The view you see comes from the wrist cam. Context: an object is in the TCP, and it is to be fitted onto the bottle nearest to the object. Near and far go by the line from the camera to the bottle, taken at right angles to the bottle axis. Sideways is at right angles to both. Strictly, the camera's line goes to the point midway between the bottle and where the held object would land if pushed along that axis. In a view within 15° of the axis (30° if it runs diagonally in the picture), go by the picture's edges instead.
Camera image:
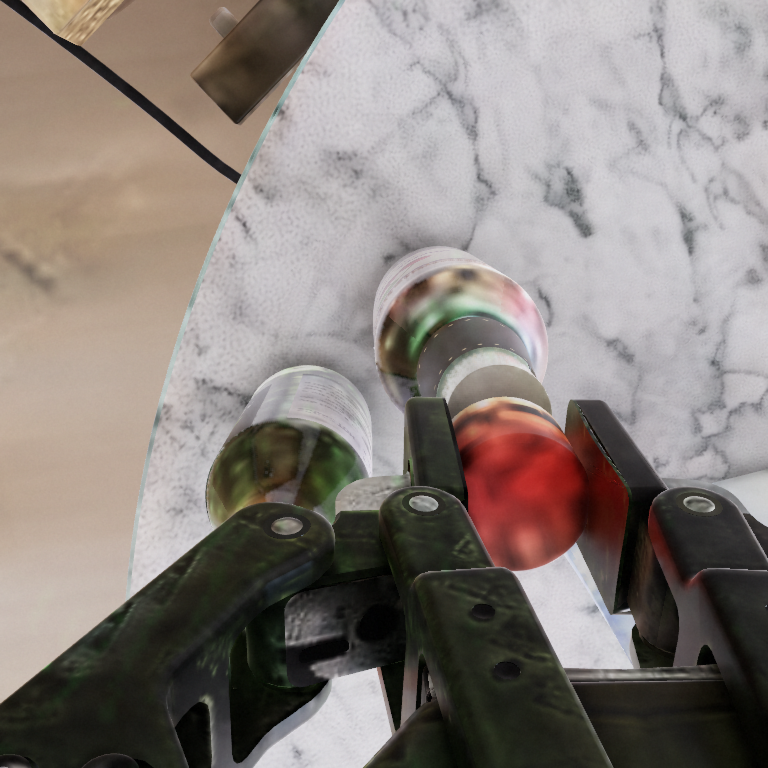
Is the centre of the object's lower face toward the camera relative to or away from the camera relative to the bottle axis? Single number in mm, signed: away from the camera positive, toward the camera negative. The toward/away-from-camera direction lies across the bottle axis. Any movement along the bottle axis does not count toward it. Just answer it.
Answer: 4
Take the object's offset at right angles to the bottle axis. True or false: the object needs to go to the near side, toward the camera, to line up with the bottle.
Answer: True
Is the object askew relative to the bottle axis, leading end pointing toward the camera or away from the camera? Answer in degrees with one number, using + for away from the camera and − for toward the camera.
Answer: -4
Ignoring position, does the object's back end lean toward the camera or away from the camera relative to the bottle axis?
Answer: away
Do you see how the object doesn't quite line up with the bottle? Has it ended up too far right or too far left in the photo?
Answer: It's ended up too far left.
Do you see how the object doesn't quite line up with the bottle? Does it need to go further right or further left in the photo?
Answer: It needs to go further right.
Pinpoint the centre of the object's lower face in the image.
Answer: (501, 460)
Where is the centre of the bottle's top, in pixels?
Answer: (499, 417)
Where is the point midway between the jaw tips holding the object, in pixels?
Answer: (500, 445)
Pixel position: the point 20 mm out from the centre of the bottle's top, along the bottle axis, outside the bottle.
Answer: (514, 443)
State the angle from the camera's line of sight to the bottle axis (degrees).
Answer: 16°
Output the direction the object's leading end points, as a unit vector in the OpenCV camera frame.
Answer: [-0.04, -0.27, 0.96]
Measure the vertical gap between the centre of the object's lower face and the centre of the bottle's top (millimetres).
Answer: 13 mm
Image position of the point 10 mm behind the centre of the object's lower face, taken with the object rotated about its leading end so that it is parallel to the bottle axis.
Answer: (509, 476)
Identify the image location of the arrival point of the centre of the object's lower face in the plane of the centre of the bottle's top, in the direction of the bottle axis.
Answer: (492, 441)
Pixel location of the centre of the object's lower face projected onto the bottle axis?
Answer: (508, 434)
